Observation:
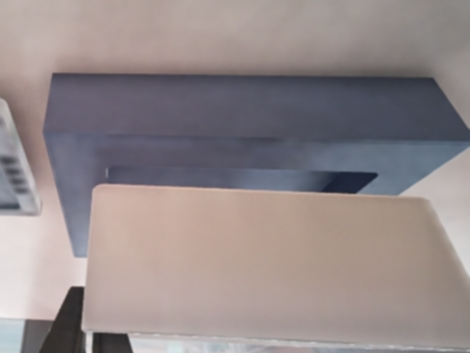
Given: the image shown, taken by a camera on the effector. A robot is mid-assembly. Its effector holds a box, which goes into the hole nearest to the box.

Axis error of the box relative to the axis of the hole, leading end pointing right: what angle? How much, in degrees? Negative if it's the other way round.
+1
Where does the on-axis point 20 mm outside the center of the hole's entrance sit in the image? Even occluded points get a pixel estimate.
[217, 269]
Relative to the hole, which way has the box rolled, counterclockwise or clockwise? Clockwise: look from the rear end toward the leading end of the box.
Clockwise
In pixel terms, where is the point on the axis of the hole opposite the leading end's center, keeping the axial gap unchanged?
[214, 254]
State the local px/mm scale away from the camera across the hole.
0.9
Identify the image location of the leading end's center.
[213, 233]
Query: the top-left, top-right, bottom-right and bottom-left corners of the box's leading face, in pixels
[92, 182], [435, 195], [280, 262], [93, 253]
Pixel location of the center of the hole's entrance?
[210, 221]
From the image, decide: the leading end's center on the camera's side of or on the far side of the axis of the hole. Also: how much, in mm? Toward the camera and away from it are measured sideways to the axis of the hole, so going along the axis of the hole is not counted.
23.6 mm to the camera's side
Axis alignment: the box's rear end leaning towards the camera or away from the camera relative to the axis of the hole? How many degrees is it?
6° away
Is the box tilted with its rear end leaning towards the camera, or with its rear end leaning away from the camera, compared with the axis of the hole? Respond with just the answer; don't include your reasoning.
Away
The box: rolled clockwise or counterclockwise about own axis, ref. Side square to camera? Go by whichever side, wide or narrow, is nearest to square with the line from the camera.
Clockwise
